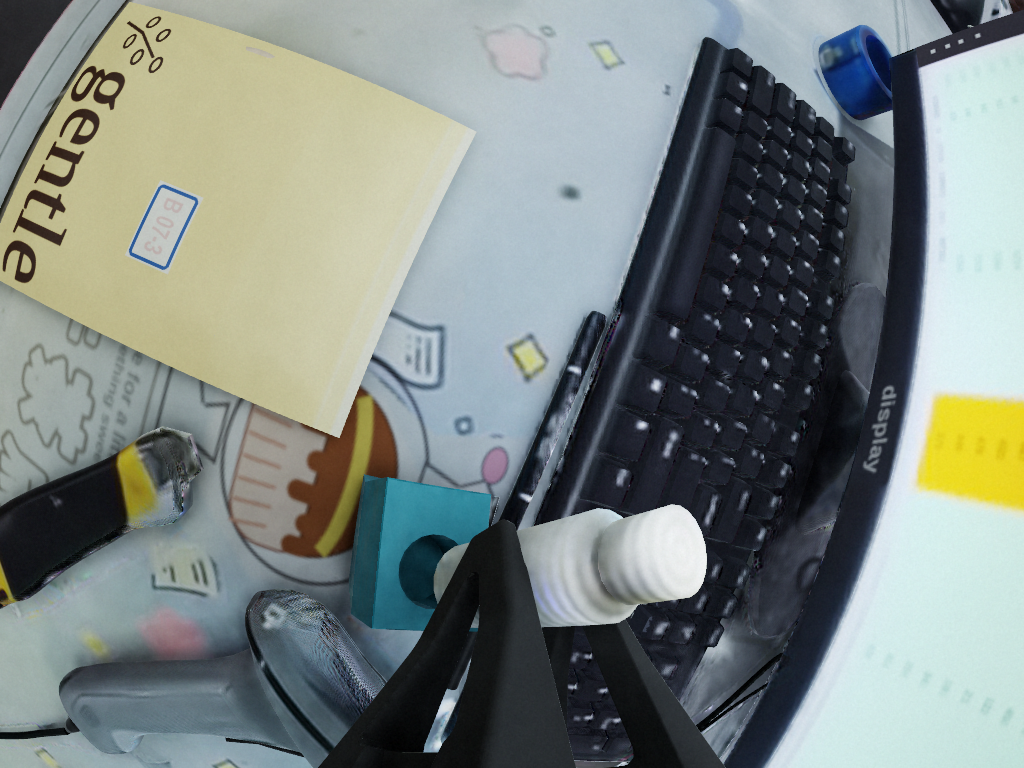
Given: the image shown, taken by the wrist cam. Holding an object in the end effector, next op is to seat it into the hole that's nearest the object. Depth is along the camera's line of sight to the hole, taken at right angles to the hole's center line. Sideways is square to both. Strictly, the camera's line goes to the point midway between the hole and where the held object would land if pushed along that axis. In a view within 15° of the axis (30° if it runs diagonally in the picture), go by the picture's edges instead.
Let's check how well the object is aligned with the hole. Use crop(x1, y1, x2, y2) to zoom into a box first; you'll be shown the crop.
crop(270, 258, 780, 768)
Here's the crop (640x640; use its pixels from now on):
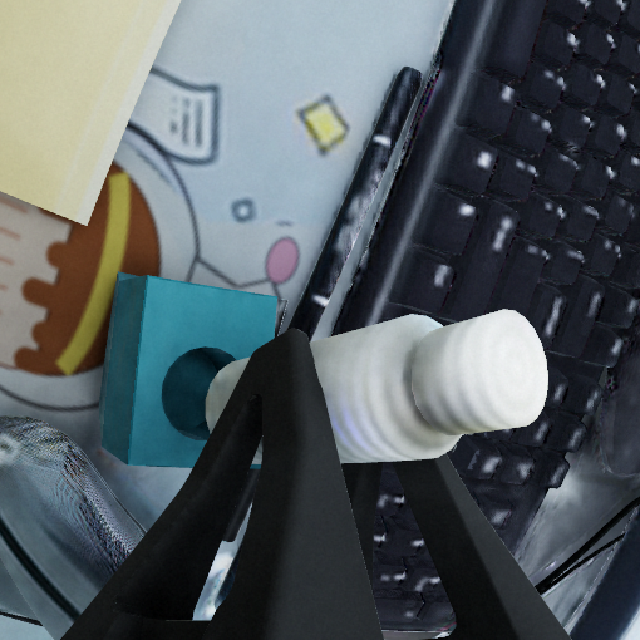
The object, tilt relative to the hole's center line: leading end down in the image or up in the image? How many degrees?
Down, 11 deg
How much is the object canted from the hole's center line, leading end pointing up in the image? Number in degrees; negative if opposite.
-11
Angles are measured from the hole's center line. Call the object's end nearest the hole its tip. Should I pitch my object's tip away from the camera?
Yes.
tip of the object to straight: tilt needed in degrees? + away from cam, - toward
+3°
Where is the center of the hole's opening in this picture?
[206, 394]
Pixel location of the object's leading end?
[248, 411]
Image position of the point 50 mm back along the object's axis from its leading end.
[390, 391]
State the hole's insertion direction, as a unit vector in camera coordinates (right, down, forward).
[-0.54, 0.24, 0.81]
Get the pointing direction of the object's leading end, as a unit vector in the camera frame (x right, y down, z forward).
[-0.60, 0.38, 0.70]
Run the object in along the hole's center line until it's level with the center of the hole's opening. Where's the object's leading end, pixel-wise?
[207, 401]
